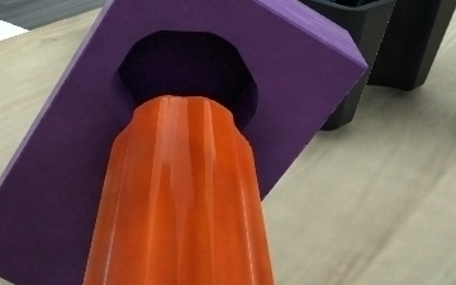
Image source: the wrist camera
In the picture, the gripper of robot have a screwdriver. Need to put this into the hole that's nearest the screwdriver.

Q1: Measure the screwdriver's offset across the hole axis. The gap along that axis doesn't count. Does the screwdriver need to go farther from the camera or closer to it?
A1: Closer to the camera, by 8.6 mm.
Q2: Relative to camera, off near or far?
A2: Far
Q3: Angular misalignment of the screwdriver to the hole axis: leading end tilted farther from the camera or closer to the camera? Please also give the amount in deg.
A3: 0 degrees
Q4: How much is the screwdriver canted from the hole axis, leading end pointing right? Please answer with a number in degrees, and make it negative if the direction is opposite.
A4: -1
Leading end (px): [181, 146]
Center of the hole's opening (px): [183, 97]
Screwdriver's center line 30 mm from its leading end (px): [179, 232]
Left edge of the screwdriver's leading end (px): [122, 144]
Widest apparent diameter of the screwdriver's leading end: 120 px
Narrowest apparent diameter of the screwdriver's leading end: 104 px
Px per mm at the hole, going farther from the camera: 4.1
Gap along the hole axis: 0.0067 m
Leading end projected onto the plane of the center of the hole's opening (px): [182, 131]
